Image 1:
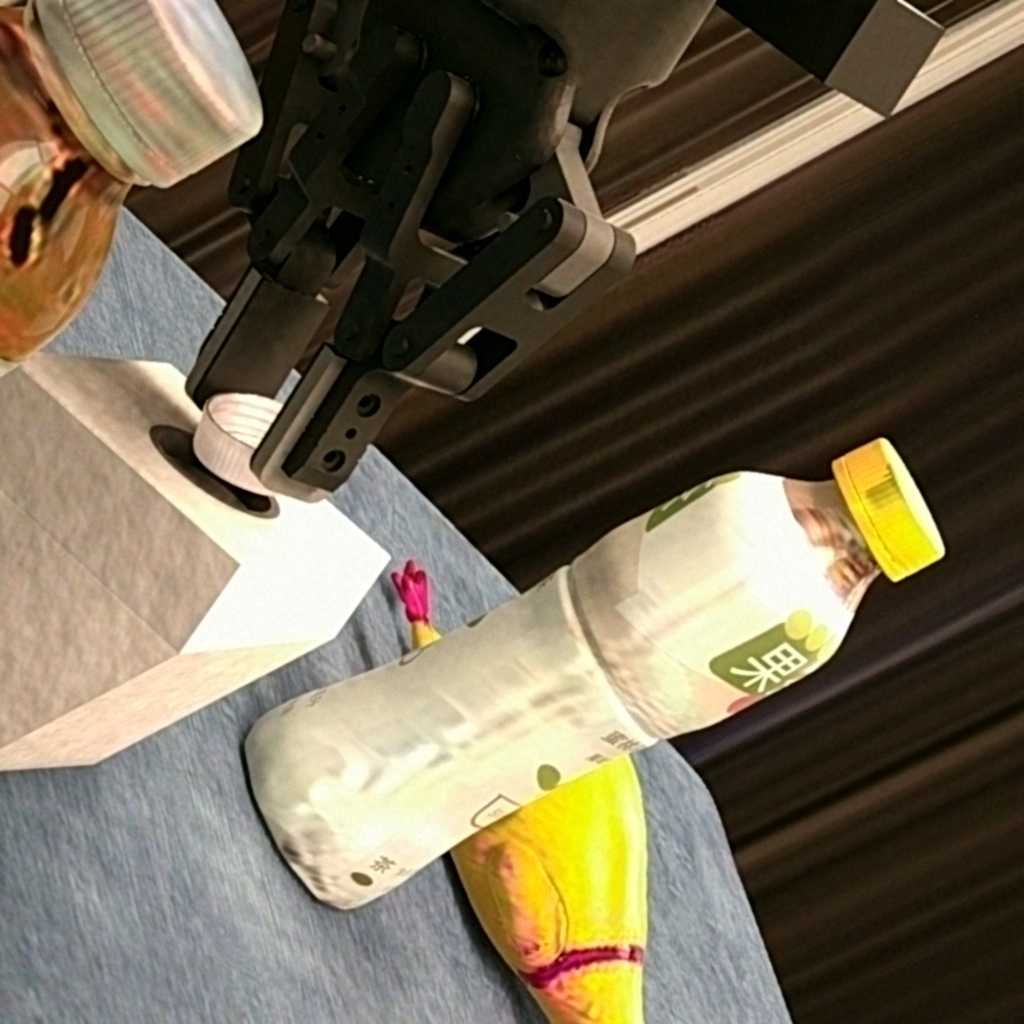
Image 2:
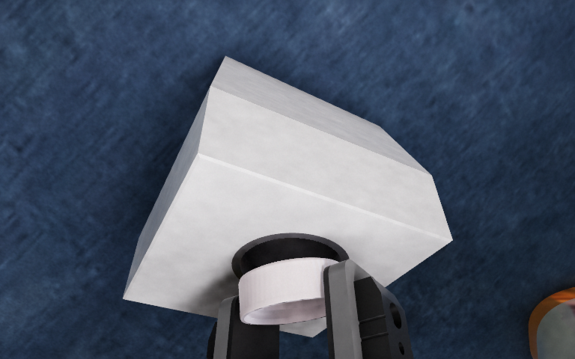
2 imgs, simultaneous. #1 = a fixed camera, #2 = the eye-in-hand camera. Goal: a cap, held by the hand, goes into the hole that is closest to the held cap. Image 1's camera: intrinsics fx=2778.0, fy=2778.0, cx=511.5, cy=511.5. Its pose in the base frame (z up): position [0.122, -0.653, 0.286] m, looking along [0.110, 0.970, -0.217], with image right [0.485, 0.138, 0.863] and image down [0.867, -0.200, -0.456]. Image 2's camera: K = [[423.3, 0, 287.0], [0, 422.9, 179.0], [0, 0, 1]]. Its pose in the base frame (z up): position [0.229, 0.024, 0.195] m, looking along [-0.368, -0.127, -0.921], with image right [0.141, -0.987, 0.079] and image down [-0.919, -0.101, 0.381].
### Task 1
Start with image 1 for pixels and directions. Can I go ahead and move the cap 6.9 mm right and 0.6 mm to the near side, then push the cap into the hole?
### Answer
Not yet. That move goes the wrong way. Swing the cap's rear end 12.6° right and 8.5° to the far side, pivoting on its leading end. Shift the cap 6.9 mm left and 0.6 mm to the near side. Then push it straight in.
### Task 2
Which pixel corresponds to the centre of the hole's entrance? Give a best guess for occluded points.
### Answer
(215, 471)
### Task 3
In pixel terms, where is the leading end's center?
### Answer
(253, 465)
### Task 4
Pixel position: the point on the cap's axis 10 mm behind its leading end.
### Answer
(266, 430)
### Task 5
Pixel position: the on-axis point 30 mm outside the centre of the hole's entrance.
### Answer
(281, 374)
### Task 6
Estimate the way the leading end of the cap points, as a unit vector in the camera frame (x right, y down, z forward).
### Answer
[-0.36, 0.85, 0.39]
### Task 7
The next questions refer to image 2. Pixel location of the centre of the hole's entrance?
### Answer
(290, 266)
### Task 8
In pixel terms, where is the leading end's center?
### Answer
(291, 274)
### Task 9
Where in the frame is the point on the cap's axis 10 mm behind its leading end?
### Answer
(296, 307)
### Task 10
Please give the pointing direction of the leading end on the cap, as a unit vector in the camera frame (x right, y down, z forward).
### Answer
[-0.14, -0.87, 0.48]
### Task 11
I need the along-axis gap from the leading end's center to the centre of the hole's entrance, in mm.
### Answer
6.6 mm
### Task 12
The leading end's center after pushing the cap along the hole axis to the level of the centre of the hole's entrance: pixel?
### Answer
(290, 255)
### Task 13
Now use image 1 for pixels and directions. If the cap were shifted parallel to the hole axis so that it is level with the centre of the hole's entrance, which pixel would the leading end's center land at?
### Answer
(239, 486)
